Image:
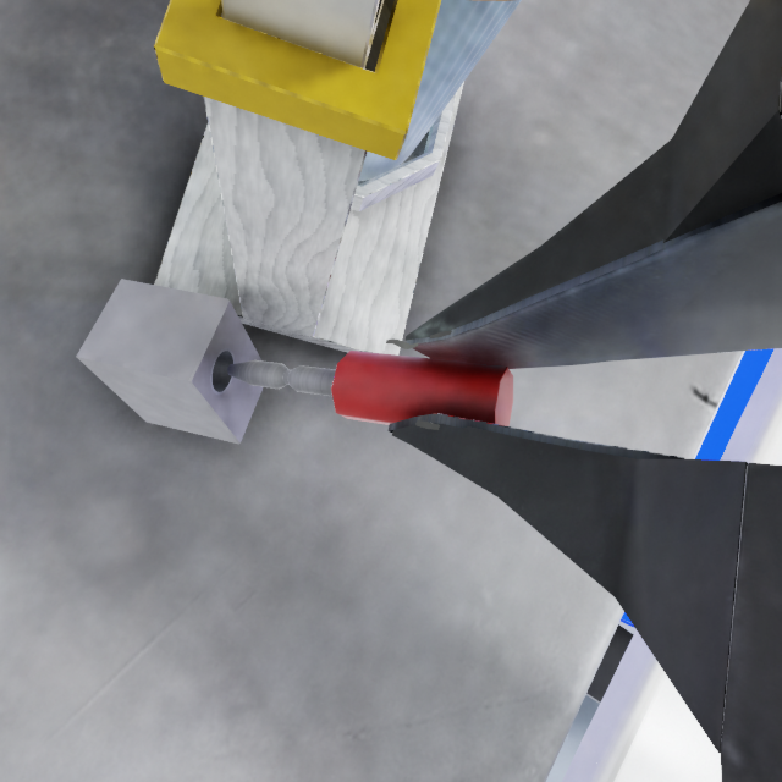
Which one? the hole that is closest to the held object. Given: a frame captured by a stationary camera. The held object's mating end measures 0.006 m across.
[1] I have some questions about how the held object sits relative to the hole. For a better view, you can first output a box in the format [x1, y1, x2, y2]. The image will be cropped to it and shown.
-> [170, 290, 340, 460]
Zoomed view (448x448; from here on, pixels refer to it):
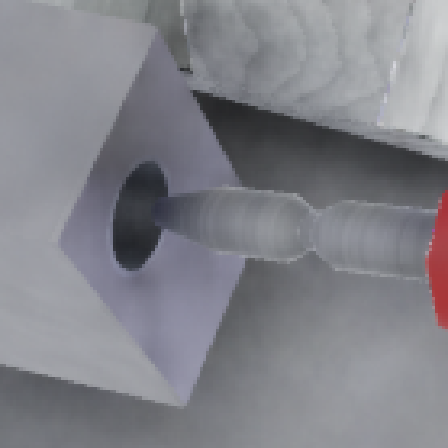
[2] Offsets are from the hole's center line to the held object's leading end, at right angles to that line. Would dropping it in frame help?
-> Yes
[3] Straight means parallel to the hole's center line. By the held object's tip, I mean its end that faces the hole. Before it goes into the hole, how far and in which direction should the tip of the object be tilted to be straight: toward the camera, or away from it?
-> 13.1° toward the camera
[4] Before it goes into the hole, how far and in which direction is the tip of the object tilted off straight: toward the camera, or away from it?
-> 13.1° away from the camera
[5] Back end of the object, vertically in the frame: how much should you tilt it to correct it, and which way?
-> 3.8°, down
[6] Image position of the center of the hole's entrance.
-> (140, 216)
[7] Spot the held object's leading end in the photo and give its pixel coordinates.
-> (159, 211)
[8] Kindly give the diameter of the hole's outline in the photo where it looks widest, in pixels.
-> 111
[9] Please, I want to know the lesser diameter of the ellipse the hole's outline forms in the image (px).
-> 51
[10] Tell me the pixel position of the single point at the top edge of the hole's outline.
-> (152, 161)
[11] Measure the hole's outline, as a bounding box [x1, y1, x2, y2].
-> [111, 161, 168, 270]
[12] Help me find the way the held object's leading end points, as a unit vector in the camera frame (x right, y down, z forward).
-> [-0.91, -0.12, 0.40]
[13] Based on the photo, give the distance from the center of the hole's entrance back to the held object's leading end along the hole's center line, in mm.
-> 1.7
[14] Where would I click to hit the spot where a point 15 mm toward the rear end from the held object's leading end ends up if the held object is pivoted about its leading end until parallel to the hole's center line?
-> (312, 244)
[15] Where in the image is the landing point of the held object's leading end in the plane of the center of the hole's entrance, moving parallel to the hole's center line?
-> (142, 208)
